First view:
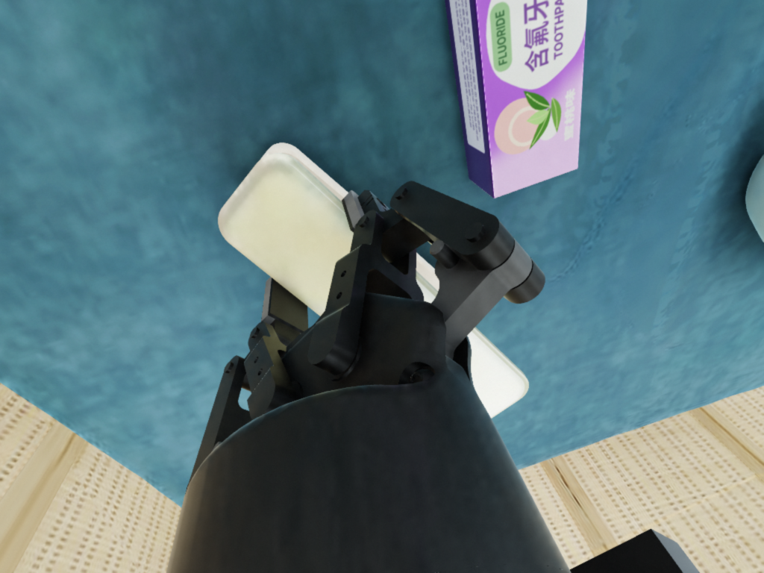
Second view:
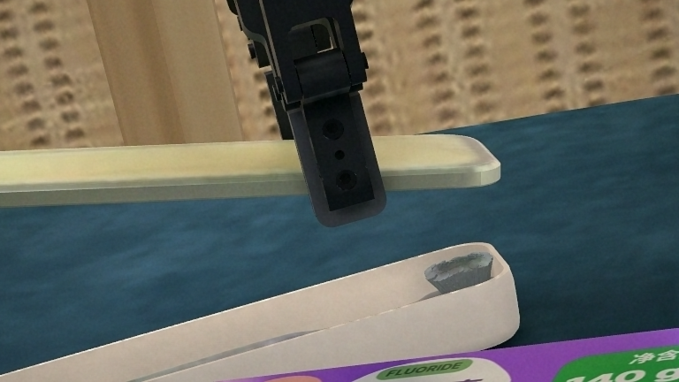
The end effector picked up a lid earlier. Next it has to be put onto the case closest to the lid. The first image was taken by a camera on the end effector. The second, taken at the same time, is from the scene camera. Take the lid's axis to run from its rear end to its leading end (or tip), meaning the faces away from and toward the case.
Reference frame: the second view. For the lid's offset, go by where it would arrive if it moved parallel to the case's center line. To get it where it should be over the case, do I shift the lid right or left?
left
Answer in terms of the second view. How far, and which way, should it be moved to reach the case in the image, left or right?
4.1 mm left
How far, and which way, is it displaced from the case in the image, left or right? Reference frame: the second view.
4.1 mm right
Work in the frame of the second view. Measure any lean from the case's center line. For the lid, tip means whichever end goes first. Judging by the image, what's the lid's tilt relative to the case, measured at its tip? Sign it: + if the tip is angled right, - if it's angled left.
-14°
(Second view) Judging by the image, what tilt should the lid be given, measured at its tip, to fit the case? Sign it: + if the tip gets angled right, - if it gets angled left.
14°
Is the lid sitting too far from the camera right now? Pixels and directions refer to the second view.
No
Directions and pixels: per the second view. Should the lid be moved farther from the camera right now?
Yes
